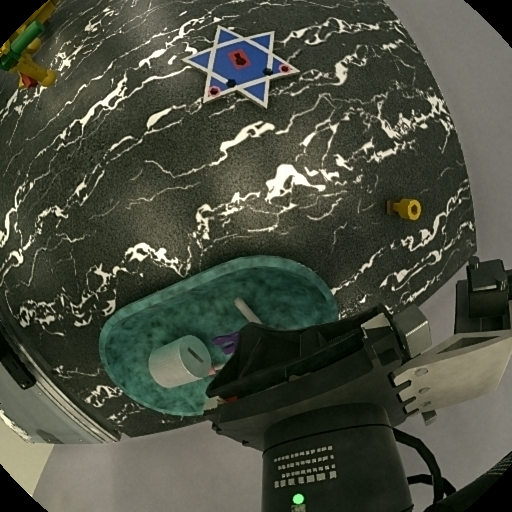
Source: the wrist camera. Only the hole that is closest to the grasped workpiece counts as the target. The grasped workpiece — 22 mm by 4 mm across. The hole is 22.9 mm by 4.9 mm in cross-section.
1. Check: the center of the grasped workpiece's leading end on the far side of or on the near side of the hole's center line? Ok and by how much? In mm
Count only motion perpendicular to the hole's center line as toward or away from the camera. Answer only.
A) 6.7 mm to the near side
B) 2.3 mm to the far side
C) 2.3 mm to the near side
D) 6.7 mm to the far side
D
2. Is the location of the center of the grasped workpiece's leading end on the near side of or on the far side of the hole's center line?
Far side
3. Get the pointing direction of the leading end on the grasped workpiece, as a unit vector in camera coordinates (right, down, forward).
[-0.85, 0.49, 0.21]
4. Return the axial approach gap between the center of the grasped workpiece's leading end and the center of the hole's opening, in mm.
22.6 mm
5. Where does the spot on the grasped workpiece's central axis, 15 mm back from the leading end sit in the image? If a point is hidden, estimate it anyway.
[232, 341]
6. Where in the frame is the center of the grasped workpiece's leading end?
[218, 347]
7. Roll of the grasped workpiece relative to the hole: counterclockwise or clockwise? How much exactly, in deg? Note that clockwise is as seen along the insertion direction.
Counterclockwise, 3°
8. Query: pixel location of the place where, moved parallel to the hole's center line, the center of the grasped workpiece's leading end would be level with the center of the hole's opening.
[200, 354]
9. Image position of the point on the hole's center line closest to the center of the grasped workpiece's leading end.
[214, 348]
